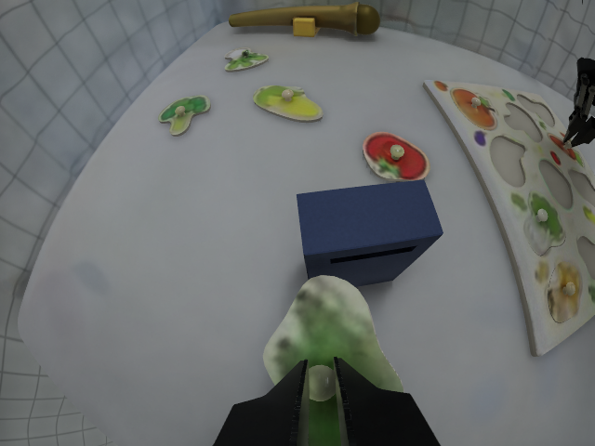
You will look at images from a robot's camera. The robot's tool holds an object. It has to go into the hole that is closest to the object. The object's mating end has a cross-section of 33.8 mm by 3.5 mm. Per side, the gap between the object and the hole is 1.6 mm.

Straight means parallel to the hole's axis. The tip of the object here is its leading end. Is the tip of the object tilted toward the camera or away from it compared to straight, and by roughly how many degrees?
Away from the camera, 12°
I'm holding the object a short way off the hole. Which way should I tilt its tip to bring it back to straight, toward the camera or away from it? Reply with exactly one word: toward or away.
toward
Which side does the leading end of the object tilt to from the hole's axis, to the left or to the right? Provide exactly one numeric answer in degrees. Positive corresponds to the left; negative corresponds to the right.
2
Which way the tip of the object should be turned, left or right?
It should be turned to the right.
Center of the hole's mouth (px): (374, 255)
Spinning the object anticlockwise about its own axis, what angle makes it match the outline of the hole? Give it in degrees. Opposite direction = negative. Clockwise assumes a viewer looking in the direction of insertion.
-24
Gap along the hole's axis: 0.65 cm
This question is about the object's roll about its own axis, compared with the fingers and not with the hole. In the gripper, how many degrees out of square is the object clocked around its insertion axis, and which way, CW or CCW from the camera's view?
25° CCW
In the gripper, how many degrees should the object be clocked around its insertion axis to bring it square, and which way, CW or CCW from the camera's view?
25° CW
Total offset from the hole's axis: 2.43 cm
